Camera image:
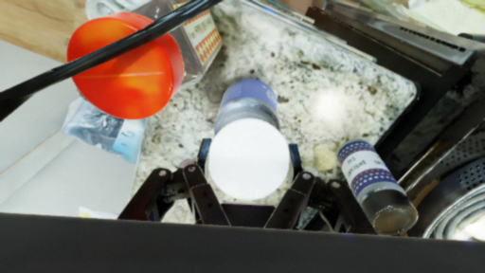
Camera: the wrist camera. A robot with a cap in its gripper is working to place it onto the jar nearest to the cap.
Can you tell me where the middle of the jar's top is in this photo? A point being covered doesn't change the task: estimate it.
(245, 140)
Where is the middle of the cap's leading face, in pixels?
(248, 157)
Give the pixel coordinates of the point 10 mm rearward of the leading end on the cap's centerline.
(248, 160)
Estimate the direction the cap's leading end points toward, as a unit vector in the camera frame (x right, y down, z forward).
[0.02, -0.10, 0.99]
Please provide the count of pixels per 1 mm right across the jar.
1.1
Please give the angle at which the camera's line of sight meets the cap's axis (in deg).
11 degrees
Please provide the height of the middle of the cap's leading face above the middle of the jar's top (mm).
25 mm
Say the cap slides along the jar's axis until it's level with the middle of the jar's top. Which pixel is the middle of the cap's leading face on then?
(249, 141)
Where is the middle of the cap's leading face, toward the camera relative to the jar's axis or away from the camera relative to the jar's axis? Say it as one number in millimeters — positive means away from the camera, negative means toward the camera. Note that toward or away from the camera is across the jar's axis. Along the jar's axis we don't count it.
0
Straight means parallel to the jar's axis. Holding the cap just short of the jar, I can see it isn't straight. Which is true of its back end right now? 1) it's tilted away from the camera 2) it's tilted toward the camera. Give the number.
2
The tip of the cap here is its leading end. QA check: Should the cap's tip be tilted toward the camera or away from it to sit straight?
The tip should be tilted 27° toward the camera.
